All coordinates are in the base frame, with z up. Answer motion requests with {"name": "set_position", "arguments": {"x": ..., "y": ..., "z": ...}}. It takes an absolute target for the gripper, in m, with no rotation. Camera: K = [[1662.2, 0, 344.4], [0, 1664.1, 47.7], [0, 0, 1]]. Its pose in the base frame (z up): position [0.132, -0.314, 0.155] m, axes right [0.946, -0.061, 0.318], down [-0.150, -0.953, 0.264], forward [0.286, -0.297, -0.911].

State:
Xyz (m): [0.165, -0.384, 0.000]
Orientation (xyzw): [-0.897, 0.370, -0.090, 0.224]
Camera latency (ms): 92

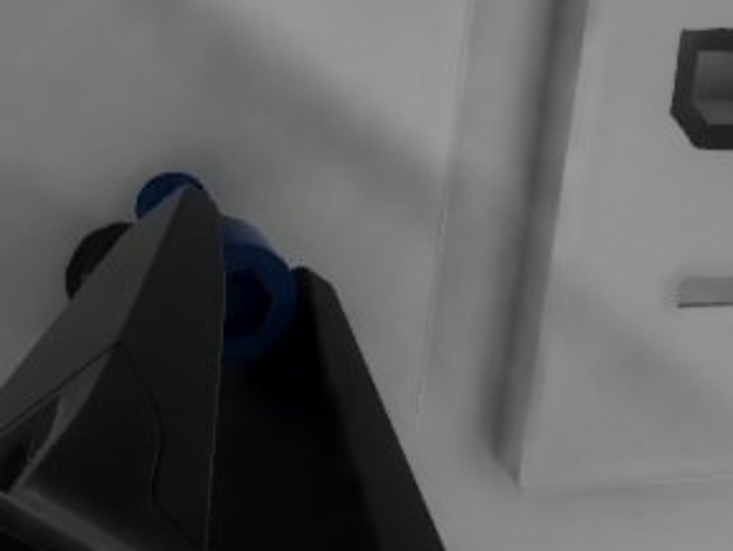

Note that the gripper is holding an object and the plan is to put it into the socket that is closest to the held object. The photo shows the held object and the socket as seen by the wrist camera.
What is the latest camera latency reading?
92 ms
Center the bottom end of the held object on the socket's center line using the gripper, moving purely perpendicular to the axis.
{"name": "set_position", "arguments": {"x": 0.158, "y": -0.392, "z": 0.000}}
